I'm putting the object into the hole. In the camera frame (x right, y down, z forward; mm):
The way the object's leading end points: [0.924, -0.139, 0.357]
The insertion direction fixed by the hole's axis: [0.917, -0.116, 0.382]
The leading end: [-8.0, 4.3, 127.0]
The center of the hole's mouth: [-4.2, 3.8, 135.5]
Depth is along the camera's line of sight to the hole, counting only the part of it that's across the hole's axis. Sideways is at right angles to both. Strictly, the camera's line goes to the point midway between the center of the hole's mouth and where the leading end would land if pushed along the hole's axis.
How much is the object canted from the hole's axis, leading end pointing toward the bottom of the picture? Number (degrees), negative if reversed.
-1

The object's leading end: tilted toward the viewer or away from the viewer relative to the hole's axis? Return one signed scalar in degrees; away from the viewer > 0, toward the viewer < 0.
-2

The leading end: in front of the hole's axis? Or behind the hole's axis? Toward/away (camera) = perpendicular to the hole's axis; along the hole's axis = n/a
in front
